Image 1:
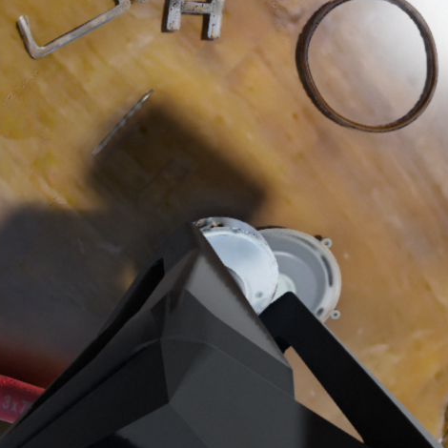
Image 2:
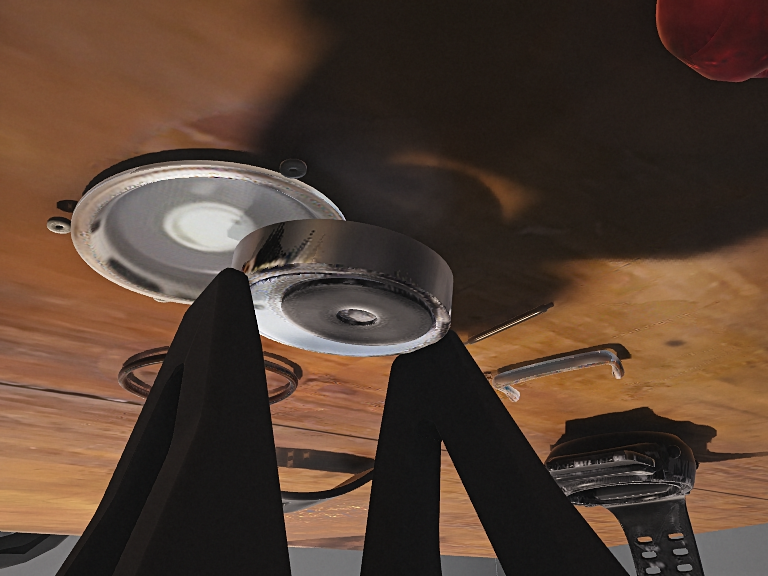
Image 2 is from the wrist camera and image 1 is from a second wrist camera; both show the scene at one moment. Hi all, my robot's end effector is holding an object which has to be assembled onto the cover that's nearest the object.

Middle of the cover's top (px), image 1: (273, 294)
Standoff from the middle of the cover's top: 3.9 mm
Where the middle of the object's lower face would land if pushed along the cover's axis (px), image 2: (342, 252)
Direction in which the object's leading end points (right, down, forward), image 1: [-0.16, -0.51, 0.84]
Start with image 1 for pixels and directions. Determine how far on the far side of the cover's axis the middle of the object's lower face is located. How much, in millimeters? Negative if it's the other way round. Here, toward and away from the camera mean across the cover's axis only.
-12.8
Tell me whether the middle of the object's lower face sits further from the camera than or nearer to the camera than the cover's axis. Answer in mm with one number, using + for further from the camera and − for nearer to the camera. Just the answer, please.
-12.8
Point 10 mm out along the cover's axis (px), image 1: (277, 311)
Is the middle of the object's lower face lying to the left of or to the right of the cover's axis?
Left
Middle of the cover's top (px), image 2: (213, 235)
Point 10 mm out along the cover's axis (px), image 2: (210, 295)
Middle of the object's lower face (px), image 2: (343, 274)
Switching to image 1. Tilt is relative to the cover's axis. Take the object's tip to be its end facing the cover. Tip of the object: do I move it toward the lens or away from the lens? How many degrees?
Away from the lens, 3°
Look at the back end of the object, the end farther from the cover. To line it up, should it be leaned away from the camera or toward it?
Toward it
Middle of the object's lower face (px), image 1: (215, 271)
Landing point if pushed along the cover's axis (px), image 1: (215, 266)
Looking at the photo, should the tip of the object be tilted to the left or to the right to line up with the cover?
To the right.
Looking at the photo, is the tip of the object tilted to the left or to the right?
To the left.
